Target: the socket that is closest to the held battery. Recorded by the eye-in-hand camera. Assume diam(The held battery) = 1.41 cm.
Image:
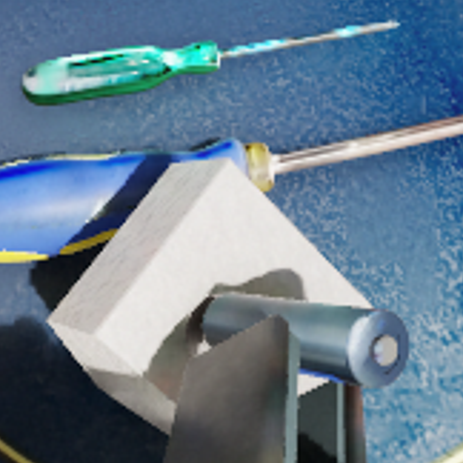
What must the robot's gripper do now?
Shift the held battery 2.2 mm toward the bottom of the picture. Then slide it straight in.

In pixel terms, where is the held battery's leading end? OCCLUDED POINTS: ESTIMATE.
(228, 324)

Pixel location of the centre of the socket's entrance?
(220, 332)

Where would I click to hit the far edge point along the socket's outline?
(252, 339)

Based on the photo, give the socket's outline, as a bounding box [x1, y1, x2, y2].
[186, 293, 253, 371]

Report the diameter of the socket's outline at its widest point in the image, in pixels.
78

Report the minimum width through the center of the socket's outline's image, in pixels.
67

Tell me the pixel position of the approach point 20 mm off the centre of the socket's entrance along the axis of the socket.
(272, 343)

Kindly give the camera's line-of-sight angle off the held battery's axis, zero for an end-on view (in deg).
33

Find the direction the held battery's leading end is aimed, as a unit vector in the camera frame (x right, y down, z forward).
[-0.55, 0.16, 0.82]

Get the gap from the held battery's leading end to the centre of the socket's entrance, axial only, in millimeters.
2.8

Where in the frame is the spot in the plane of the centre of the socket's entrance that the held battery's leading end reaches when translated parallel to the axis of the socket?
(222, 323)
